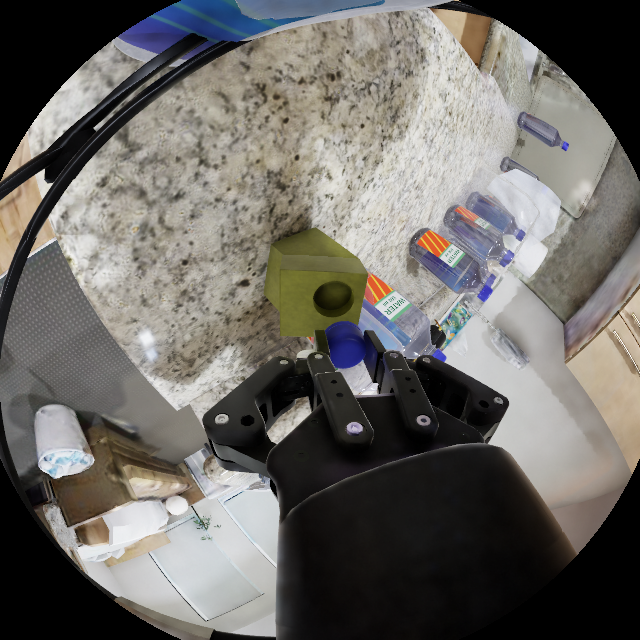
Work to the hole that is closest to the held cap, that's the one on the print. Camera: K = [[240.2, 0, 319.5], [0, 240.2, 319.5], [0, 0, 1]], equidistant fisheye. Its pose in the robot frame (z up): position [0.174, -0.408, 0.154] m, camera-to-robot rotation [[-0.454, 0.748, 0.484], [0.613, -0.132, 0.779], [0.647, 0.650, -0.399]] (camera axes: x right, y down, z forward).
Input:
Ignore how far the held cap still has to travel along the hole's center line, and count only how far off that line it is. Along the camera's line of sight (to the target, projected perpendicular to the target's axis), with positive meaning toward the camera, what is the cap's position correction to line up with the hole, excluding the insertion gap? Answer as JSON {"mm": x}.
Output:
{"mm": 18.3}
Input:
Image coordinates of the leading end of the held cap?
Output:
(342, 338)
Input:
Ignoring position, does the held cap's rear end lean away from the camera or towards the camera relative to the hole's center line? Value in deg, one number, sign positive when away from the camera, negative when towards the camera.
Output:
-4
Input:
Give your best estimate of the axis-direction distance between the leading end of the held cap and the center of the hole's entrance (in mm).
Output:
26.1
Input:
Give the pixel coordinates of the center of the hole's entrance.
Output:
(333, 299)
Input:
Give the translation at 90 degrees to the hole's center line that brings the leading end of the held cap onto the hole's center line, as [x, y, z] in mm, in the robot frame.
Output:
[-14.1, -8.6, -7.8]
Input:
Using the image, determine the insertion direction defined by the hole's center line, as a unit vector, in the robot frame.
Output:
[0.00, 0.67, -0.74]
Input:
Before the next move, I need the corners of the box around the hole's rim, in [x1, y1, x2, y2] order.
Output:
[313, 281, 354, 317]
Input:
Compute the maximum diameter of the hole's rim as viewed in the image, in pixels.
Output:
41
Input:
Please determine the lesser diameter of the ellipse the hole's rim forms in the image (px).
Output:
36
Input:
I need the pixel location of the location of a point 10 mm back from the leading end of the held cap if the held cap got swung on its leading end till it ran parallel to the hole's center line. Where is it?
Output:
(344, 347)
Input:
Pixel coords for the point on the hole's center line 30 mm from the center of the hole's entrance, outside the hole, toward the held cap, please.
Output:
(338, 322)
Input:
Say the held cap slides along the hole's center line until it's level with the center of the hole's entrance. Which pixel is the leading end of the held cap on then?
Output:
(337, 318)
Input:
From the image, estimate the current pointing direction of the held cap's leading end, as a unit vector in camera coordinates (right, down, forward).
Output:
[-0.06, -0.52, 0.85]
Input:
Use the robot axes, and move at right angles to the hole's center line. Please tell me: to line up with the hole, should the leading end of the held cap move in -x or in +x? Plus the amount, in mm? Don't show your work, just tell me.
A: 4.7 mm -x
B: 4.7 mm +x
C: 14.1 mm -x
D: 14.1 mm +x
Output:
C
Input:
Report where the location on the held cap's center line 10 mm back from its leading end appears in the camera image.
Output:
(344, 347)
